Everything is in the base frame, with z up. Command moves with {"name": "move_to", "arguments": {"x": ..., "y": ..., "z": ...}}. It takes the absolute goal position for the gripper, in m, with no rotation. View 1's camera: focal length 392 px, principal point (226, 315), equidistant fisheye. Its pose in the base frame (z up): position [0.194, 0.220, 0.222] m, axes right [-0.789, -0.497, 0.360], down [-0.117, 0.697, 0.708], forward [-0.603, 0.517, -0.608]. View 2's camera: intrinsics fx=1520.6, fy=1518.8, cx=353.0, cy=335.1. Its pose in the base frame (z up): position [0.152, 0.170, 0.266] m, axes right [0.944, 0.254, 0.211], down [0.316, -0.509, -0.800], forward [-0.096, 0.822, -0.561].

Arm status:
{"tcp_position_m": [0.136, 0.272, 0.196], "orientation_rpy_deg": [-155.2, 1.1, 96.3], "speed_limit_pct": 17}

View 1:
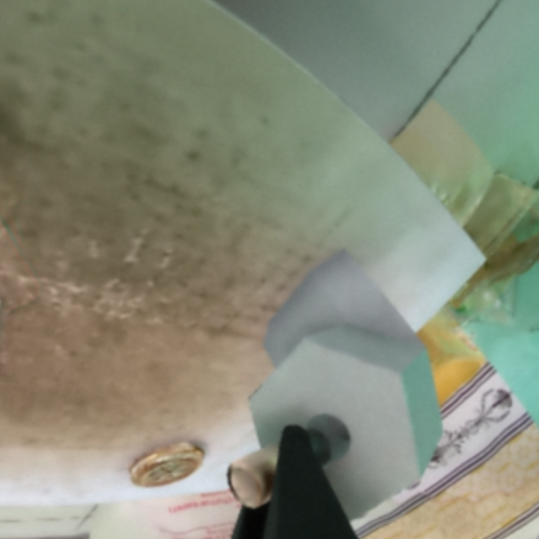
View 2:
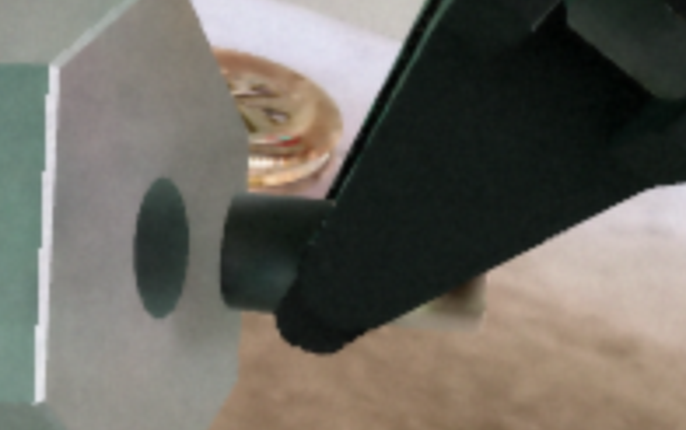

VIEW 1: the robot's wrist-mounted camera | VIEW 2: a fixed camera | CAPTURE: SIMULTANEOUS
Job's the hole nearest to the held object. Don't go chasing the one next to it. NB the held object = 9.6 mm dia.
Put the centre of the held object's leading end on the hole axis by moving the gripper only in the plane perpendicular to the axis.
{"name": "move_to", "arguments": {"x": 0.136, "y": 0.272, "z": 0.196}}
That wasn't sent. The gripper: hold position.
{"name": "move_to", "arguments": {"x": 0.136, "y": 0.272, "z": 0.196}}
